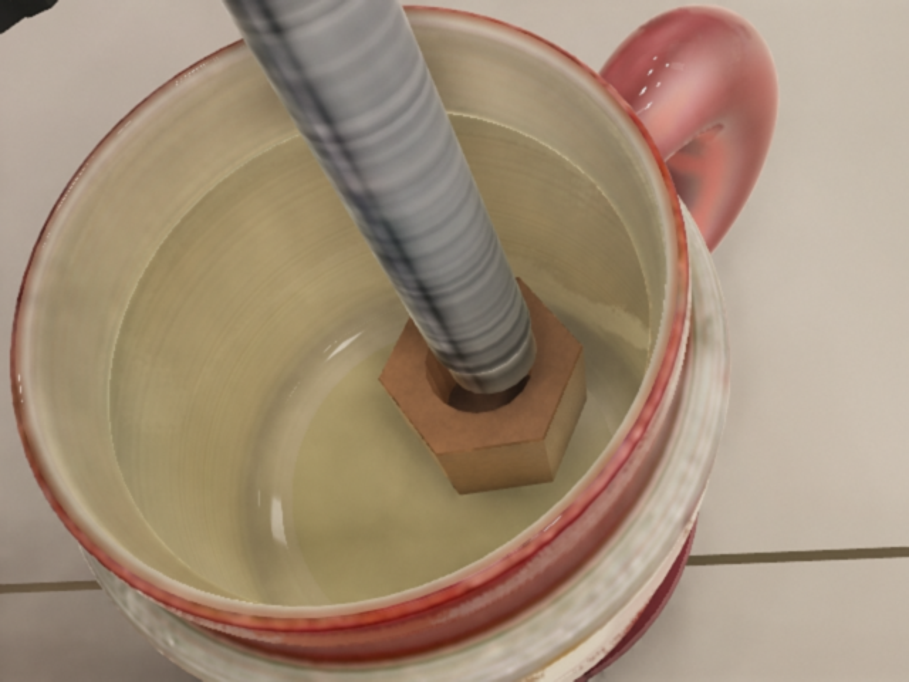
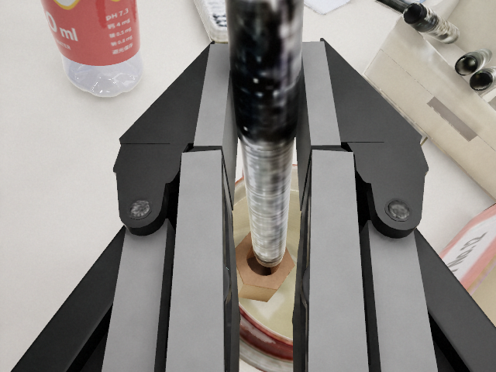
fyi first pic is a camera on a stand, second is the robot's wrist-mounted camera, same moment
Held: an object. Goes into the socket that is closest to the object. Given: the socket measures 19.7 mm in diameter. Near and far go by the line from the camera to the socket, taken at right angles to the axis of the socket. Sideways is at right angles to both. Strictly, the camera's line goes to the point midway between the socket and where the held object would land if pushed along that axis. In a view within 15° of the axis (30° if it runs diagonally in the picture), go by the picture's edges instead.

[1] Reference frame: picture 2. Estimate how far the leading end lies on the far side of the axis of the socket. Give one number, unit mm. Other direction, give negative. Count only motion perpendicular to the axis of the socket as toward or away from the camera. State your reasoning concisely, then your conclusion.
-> Picture 2: leading end at x=269, y=254, socket at x=263, y=258
Picture 1: leading end at x=495, y=360, socket at x=478, y=361
Let g be the gap along the axis, d the offset away from picture 2's camera, and s the offset to the right in picture 2
s ≈ 1.6 mm
In picture 2 it looks 3.5 mm out along the axis: 0.42 g + 0.91 d - 0.01 s = 3.5
In picture 1 it looks -0.8 mm out along the axis: 0.43 g - 0.07 d - 0.9 s = -0.8
Solving: g = 2.0 mm, d = 3.0 mm
=> +3.0

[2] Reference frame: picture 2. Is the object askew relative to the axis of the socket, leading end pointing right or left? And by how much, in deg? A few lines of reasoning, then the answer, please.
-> Leading end at x=269, y=254
50 mm back along its center line: x=268, y=211
If it were straight, that would be at x=294, y=212
The difference has a component of 22.8 px left
At about 2.26 px/mm, that's 22.8 / 2.26 = 10.1 mm
Its upper end leans asin(10.1 / 50) = 12° that way, so its leading end points right
=> 12° right

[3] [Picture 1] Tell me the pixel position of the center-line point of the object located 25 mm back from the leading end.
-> x=451, y=272

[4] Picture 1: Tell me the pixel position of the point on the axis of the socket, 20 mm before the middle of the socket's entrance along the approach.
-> x=461, y=310

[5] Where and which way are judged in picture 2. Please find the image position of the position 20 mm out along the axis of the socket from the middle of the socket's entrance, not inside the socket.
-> x=271, y=244

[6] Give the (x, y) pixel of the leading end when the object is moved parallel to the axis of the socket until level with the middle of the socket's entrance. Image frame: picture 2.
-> x=268, y=256

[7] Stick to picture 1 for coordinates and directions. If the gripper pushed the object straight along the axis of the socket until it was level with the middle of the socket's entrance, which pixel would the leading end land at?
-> x=497, y=365

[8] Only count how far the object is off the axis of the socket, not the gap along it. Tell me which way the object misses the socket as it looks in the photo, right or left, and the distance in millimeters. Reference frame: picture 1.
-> Right, 2.9 millimeters

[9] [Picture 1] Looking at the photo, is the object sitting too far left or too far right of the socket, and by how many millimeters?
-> Too far right, 2.9 mm
